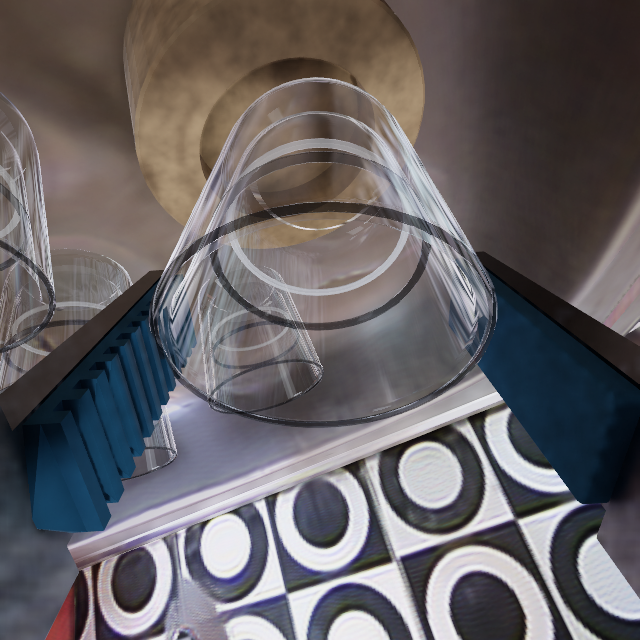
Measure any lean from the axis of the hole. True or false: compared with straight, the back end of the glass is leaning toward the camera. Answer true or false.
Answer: true
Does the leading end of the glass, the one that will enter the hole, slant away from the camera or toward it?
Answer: away
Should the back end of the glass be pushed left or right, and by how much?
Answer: Right, 11°
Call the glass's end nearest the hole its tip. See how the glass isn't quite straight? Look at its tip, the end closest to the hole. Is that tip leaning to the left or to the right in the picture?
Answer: Right
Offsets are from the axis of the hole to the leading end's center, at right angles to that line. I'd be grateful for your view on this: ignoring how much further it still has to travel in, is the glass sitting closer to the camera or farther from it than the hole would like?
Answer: closer
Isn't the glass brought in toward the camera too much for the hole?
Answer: Yes
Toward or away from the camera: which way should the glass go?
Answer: Away from the camera
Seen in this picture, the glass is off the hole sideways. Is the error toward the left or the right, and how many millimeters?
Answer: Toward the right, 4.2 mm
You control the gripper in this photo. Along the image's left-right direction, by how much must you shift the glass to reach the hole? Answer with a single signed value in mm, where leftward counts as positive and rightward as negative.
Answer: +4.2 mm
